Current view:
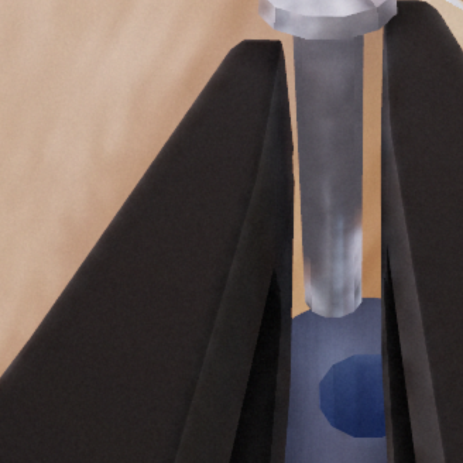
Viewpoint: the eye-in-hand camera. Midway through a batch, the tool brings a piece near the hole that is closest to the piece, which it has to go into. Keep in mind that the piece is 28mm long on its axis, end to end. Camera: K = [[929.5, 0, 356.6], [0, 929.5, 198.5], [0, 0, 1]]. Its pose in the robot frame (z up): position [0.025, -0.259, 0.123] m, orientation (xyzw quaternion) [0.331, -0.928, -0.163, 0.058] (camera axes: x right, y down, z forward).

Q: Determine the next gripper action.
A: Swing the piece's rear end 4.8° towards the camera, pivoting on its leading end. Shift the piece 2.8 mm right. Then push it straight in.

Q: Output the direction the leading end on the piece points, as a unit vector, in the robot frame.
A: [-0.60, 0.74, -0.32]

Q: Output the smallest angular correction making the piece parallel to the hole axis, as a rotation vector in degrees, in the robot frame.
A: [-4, -3, 0]
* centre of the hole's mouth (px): (367,394)
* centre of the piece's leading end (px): (333,296)
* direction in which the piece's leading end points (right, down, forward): [0.00, 0.78, 0.62]
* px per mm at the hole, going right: 11.3
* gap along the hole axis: 13.1 mm
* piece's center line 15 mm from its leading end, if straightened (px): (328,151)
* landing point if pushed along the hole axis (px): (336,393)
